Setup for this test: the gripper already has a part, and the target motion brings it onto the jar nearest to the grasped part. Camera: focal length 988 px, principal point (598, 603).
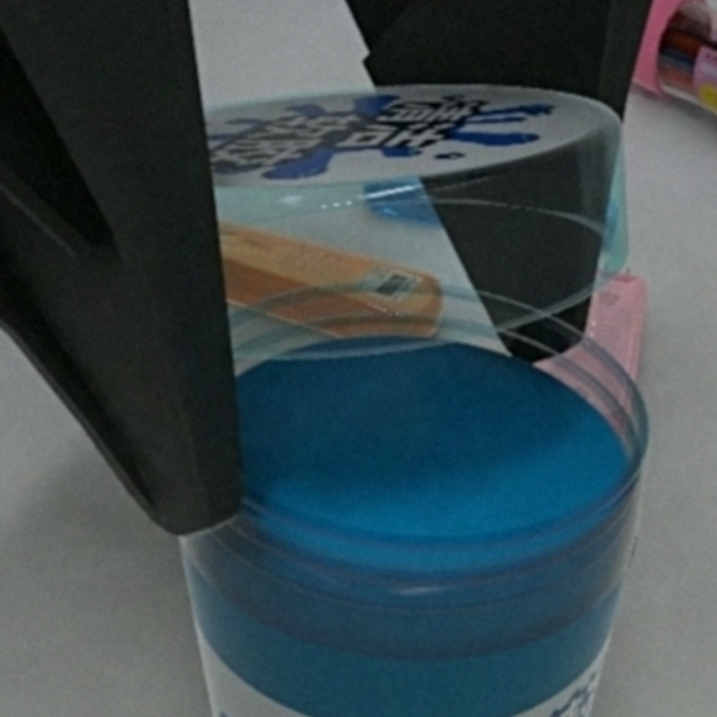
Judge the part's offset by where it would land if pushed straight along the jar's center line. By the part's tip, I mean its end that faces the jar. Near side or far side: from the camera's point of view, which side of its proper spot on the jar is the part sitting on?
Far side
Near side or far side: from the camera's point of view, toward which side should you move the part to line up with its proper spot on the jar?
Near side
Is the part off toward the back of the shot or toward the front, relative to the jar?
Toward the back
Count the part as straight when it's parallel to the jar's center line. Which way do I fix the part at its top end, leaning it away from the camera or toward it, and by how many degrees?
Toward the camera, 10°
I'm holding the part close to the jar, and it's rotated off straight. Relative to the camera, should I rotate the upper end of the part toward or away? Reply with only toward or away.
toward
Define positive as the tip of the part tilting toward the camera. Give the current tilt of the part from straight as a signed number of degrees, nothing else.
10
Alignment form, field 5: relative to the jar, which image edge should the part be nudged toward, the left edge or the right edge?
Right edge
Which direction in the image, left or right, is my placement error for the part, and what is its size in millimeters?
Left, 6.7 mm
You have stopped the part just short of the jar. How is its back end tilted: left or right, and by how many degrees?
Left, 10°
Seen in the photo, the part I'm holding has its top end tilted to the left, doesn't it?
Yes
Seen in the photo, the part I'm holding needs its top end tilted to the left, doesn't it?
No
